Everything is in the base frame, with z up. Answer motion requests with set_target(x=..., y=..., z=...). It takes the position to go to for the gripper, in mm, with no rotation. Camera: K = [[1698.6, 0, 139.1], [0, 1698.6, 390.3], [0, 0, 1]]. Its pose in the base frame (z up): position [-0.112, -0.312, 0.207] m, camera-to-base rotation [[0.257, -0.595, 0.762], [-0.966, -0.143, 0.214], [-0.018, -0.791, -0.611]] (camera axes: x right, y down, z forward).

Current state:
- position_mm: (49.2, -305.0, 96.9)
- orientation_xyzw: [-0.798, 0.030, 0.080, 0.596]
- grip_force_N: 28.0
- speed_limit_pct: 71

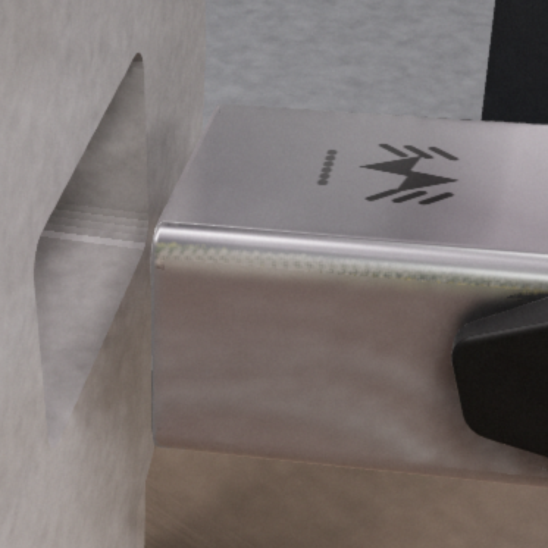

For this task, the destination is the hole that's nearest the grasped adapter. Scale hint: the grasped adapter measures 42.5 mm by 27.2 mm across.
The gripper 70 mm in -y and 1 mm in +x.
set_target(x=50.2, y=-375.0, z=96.9)

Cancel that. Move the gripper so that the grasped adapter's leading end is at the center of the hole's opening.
set_target(x=47.5, y=-295.0, z=99.6)
